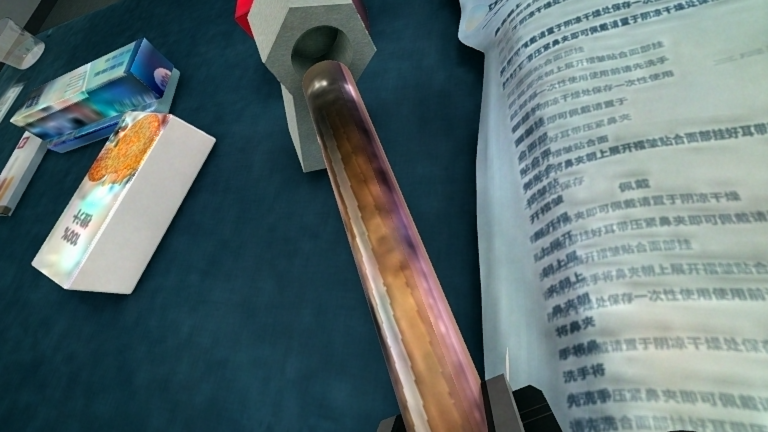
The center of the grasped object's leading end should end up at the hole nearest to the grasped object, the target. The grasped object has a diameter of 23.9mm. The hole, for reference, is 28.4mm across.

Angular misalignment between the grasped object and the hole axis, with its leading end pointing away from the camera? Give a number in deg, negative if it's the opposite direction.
0
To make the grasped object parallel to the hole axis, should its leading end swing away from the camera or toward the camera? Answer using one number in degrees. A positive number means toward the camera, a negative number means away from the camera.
0
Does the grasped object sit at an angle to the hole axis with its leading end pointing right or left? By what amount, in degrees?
right, 4°
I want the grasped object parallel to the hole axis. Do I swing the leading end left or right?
left
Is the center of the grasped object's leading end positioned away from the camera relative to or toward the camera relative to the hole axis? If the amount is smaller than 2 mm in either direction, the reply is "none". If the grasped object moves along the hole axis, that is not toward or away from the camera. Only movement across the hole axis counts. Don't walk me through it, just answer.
away
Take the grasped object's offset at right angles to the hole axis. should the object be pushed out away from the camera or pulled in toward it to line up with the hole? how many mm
pulled in toward the camera, 11.0 mm
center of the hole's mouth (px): (322, 56)
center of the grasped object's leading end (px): (326, 81)
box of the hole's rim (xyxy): [290, 25, 352, 84]
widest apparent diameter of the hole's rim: 63 px
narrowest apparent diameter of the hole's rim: 57 px
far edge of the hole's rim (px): (334, 80)
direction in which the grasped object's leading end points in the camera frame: [-0.30, -0.81, 0.51]
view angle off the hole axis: 35°
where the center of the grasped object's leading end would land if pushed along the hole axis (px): (325, 78)
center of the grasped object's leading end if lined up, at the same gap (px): (324, 59)
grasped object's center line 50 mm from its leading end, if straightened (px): (362, 154)
